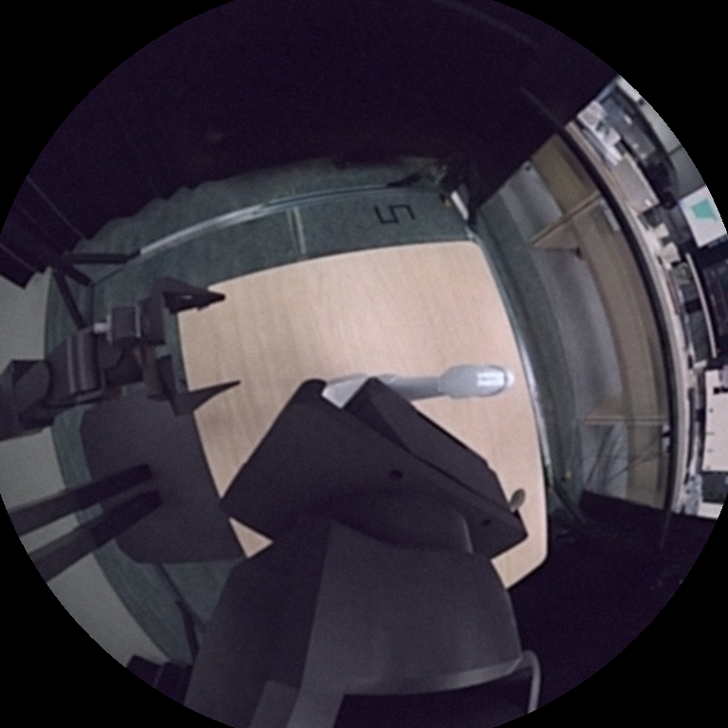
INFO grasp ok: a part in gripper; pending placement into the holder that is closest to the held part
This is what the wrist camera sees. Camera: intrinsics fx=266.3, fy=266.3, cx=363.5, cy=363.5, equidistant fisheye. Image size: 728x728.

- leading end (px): (344, 394)
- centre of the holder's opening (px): (346, 394)
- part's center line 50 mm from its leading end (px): (356, 393)
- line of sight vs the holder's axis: 7.4 degrees
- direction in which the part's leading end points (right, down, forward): [-0.29, 0.13, 0.95]
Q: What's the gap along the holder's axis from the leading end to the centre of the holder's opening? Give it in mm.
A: Can't tell exactly from nearly end-on: about 0 to 14 mm. A look from the side would settle it.
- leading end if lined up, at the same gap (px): (347, 394)
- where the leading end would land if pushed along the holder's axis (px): (344, 394)
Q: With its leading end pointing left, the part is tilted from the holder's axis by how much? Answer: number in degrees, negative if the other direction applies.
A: 5.8
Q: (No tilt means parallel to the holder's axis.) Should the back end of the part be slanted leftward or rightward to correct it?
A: It should be slanted leftward.
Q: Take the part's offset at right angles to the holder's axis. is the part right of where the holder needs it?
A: no
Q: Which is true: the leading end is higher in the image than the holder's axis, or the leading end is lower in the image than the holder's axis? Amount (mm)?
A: lower, 0.3 mm
